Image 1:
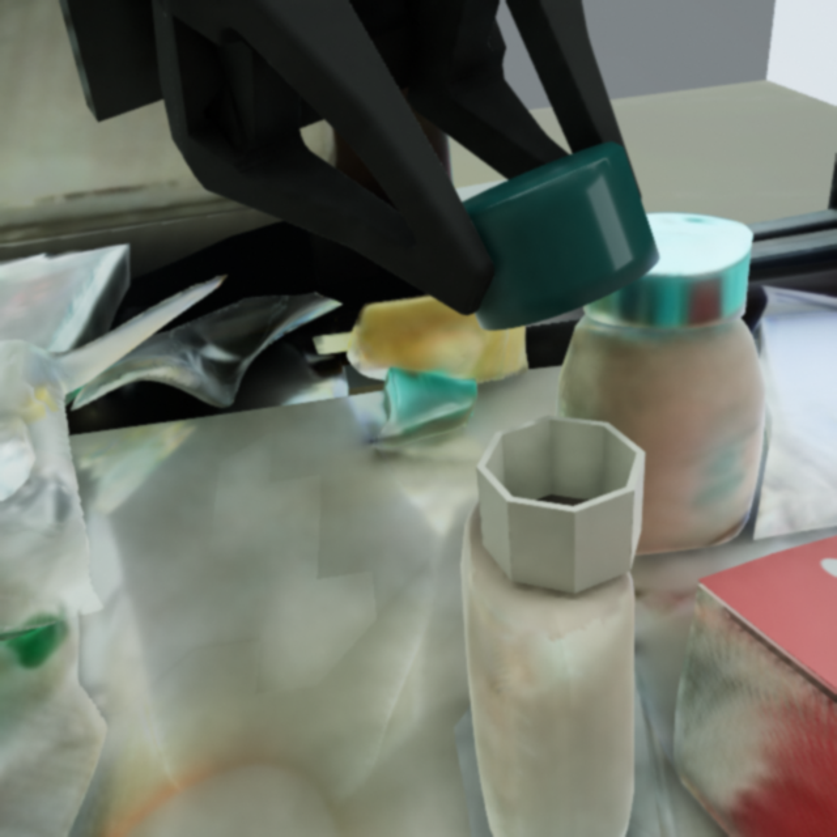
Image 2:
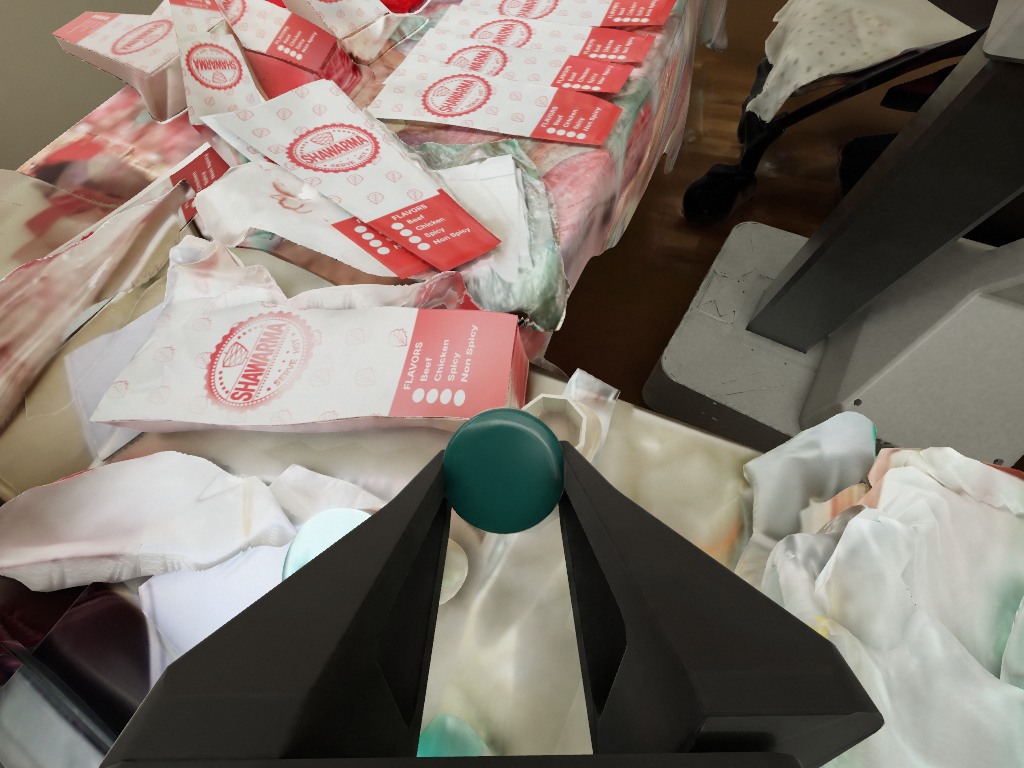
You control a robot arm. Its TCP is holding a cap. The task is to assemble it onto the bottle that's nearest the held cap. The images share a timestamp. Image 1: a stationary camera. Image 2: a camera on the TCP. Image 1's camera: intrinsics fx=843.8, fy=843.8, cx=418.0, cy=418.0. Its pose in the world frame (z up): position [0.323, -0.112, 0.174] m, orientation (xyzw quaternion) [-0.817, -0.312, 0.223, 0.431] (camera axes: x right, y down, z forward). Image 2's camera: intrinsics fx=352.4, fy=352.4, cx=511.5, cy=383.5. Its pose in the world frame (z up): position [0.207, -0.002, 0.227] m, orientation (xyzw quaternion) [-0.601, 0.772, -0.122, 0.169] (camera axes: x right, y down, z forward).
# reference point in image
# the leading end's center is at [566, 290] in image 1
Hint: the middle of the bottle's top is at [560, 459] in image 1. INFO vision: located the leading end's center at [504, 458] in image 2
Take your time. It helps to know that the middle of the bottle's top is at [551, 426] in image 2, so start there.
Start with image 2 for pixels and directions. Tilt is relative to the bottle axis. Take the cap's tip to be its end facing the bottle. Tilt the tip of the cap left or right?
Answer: Right
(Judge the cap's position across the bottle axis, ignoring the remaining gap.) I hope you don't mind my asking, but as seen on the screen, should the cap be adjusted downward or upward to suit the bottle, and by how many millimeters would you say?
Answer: Upward, 17 mm
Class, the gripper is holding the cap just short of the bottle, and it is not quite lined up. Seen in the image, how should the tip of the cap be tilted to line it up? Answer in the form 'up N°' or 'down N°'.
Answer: down 21°
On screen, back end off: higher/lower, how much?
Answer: Lower, 21°
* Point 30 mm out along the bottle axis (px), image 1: [559, 306]
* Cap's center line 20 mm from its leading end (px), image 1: [529, 189]
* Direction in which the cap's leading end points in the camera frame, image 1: [0.39, 0.88, 0.27]
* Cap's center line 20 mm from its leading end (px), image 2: [504, 470]
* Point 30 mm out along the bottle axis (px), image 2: [550, 401]
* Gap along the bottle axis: 22 mm
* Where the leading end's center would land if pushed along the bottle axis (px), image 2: [511, 469]
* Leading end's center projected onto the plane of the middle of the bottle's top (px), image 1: [567, 391]
